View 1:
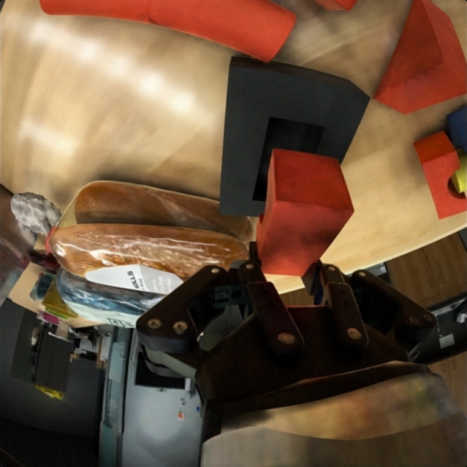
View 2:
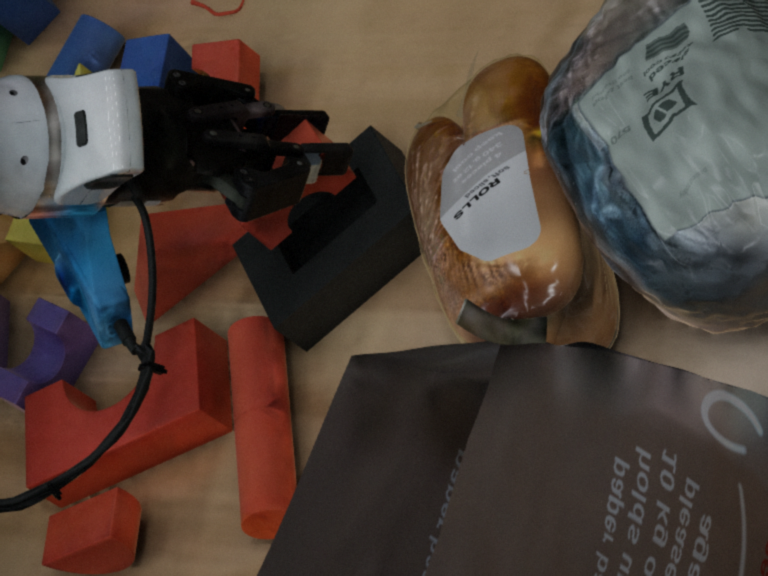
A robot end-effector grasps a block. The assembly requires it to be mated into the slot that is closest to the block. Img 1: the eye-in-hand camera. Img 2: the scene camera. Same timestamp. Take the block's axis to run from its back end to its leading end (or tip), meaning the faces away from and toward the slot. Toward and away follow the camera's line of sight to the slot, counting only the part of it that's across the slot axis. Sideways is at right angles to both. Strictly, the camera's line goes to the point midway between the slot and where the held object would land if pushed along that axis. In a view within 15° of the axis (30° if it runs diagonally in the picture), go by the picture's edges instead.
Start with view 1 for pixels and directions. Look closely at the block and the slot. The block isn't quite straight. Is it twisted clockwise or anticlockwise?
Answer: anticlockwise
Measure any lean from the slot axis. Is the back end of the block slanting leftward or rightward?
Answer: It slants leftward.
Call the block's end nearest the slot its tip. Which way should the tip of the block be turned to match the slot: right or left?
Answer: Left
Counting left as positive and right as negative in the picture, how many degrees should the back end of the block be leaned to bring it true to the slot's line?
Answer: -4°
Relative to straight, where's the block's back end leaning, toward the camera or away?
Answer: It's leaning away from the camera.
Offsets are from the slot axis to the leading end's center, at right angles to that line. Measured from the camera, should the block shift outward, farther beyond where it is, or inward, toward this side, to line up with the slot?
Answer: Inward
